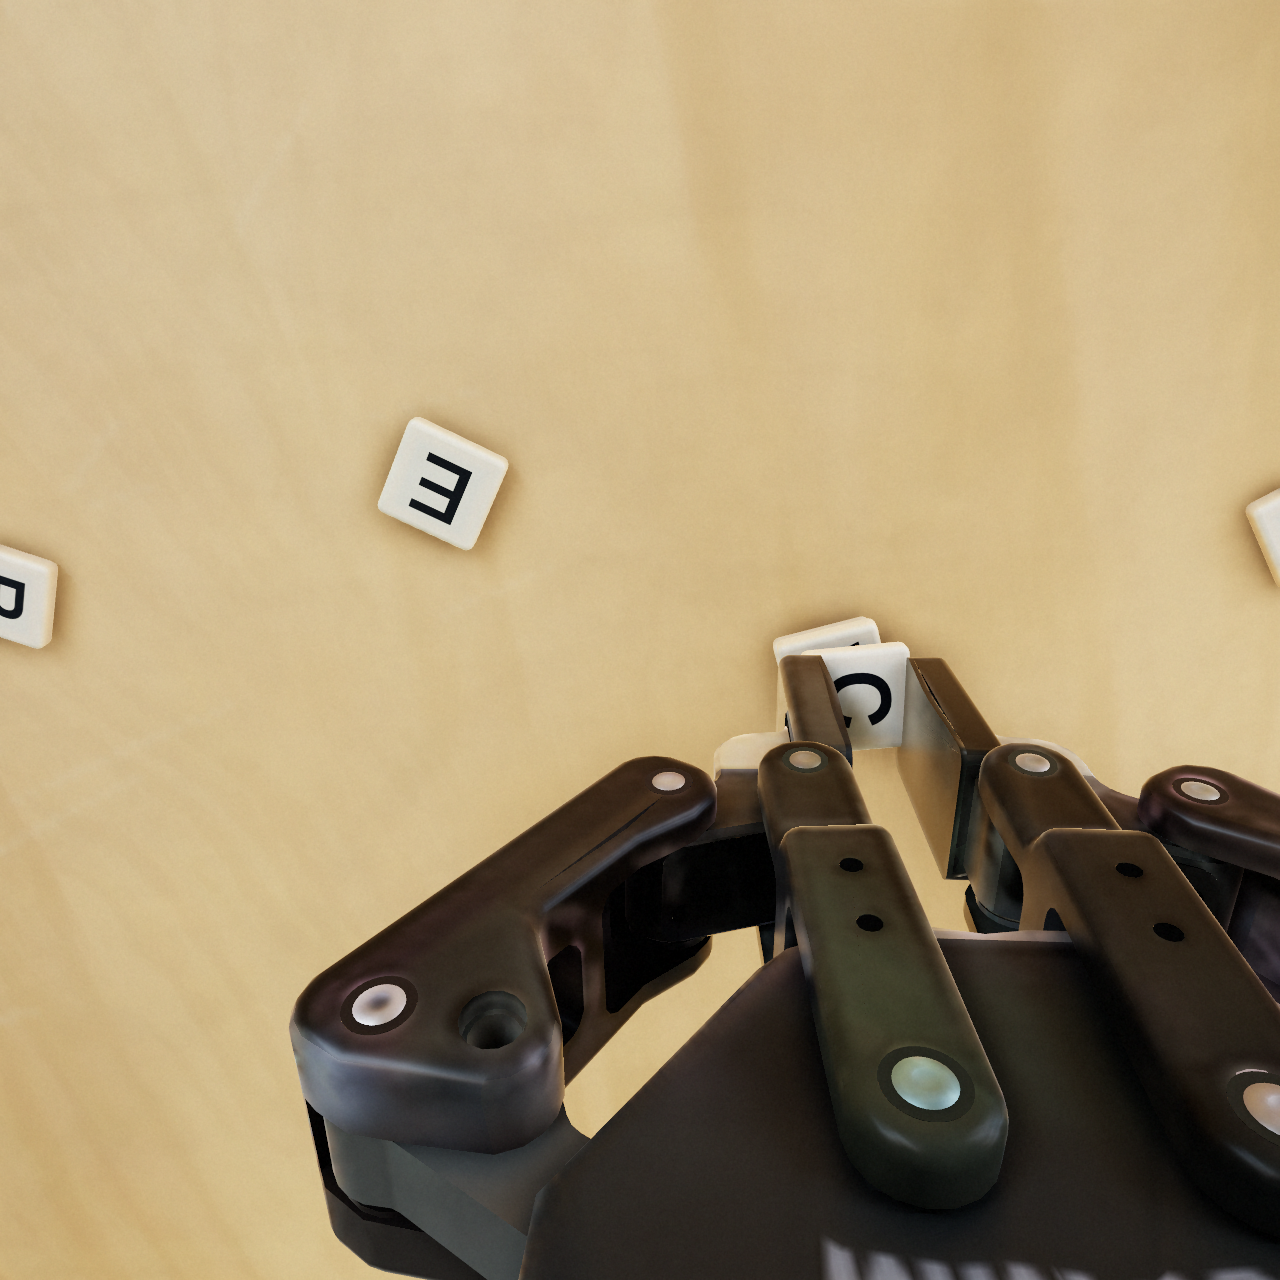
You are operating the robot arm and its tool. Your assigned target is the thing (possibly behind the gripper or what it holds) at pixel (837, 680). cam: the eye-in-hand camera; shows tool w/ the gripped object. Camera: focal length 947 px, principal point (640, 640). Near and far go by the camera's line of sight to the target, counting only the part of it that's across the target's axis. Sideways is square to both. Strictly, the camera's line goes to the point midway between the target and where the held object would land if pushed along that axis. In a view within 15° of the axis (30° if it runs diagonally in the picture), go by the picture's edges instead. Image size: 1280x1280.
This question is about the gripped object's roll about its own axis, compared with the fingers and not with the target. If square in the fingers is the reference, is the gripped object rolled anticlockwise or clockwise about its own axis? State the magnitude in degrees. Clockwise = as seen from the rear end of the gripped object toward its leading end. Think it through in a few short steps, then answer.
Across its leading end, its midline runs from (801, 699) to (907, 689)
Square in the fingers, that would run from (801, 694) to (907, 695)
So it's rolled about 6° anticlockwise
Final answer: anticlockwise, 6°

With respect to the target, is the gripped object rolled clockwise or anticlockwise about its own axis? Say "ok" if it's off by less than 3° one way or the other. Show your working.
Across its leading end, its midline runs from (801, 699) to (907, 689)
Matched to the target, that would run from (803, 708) to (906, 681)
So it's rolled about 10° clockwise
Final answer: clockwise

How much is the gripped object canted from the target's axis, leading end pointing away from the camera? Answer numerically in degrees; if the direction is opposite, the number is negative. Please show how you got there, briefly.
If it were straight, the gripped object would be seen about 30° from end-on
It's seen about 21° from end-on
Its rear end leans 30 - 21 = 9° nearer to the camera, so its leading end points further from the camera
Final answer: 9

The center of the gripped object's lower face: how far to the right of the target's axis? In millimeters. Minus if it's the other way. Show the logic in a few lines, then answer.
Leading end at (854, 694), target at (837, 680)
Gap along the axis ≈ 7.6 mm
Pushed straight on, it lands at (848, 675)
Its miss has a component of 11.8 px to the right
Scale that way ≈ 5.43 px/mm
Offset = 11.8 / 5.43 = 2.2 mm
Final answer: 2.2

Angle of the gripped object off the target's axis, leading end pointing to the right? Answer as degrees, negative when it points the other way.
-3

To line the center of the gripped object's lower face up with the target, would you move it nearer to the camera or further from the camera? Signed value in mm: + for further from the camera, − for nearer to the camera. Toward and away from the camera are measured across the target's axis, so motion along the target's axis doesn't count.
0.3

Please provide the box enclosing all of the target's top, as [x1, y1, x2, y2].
[776, 623, 896, 733]

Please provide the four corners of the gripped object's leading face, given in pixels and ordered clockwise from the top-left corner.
(798, 649), (905, 639), (909, 738), (805, 748)

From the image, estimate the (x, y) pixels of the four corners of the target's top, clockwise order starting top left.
(776, 649), (877, 623), (896, 710), (799, 733)

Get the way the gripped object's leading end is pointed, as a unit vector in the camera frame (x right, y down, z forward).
[0.05, -0.26, 0.96]
